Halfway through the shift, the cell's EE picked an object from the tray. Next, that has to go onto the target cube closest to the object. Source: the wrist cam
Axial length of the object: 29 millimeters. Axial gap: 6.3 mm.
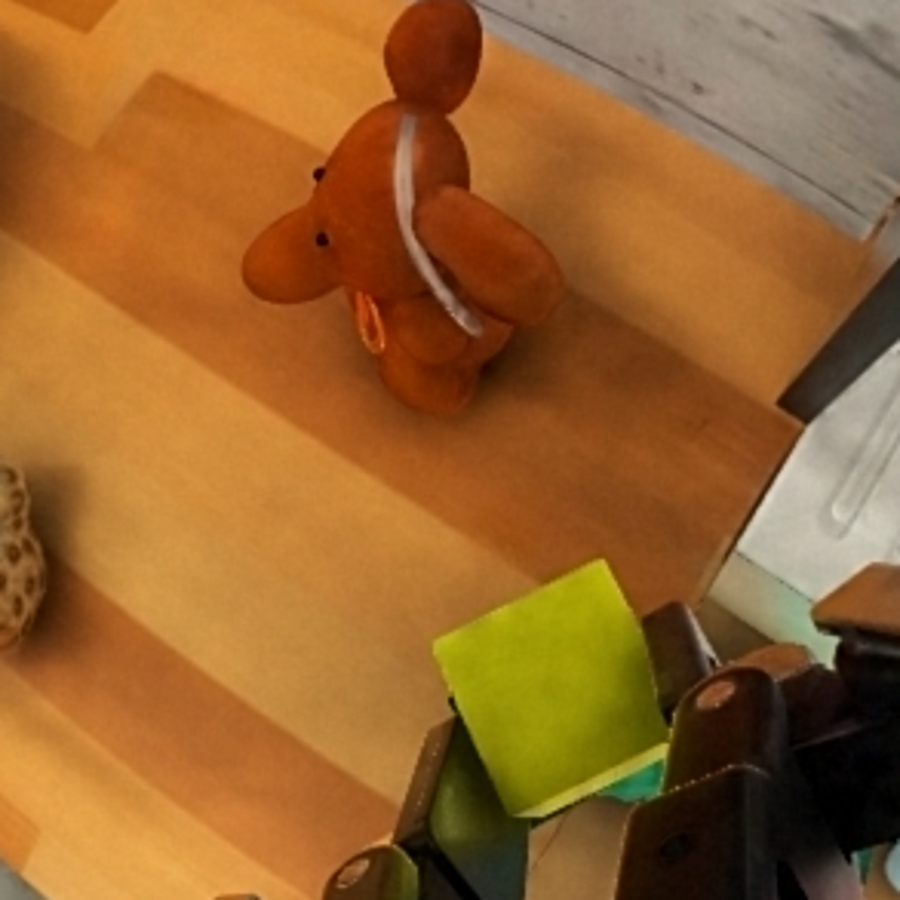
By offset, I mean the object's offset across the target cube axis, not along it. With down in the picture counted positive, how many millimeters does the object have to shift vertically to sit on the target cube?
4.2 mm

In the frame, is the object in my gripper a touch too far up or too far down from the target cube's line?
up

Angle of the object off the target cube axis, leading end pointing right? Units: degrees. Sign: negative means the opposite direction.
7.3

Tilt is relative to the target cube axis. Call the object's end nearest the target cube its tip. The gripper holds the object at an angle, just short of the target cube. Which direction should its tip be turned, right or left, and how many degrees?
Left, 7.3 degrees

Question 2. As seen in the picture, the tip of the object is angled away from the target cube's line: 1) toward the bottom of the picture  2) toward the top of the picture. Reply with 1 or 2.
1

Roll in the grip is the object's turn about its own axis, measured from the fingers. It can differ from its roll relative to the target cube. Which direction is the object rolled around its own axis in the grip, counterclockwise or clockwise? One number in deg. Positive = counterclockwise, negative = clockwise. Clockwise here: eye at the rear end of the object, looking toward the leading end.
0.1

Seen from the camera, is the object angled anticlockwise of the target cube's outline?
No

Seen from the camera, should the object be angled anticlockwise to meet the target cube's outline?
Yes
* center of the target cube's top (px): (553, 729)
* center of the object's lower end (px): (578, 709)
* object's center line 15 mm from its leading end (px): (568, 698)
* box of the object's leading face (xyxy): [472, 602, 689, 818]
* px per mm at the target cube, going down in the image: 5.4
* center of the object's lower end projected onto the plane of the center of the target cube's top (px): (578, 706)
